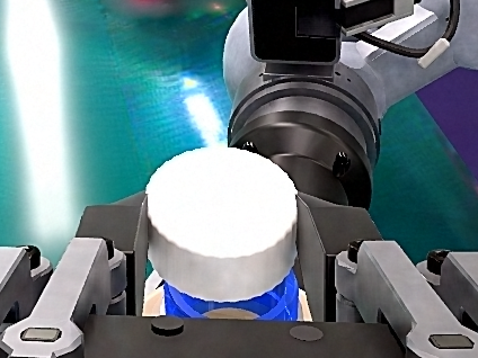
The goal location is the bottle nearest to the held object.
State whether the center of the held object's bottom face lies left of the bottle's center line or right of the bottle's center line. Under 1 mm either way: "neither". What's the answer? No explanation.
left

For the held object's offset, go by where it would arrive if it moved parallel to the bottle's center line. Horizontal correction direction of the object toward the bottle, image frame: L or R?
R

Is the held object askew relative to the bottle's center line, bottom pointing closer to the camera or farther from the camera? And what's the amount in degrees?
farther, 1°

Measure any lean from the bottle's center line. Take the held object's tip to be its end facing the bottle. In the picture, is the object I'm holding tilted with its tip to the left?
Yes

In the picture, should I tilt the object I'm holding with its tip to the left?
No

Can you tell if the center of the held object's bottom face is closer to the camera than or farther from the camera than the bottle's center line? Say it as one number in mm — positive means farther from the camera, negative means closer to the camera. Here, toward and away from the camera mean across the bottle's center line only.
+9

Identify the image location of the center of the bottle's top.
(230,277)

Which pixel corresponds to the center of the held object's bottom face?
(220,242)

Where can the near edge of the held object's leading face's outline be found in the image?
(221,303)

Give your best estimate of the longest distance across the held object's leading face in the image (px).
152 px

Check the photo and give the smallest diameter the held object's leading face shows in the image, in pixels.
113 px

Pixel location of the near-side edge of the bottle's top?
(232,329)

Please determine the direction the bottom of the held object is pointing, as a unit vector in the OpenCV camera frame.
[0.04, 0.87, 0.48]

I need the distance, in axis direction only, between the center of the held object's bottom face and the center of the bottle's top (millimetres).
3 mm

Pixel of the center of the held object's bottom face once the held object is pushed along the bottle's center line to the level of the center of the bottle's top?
(220,249)

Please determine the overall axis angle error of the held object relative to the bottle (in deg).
2°
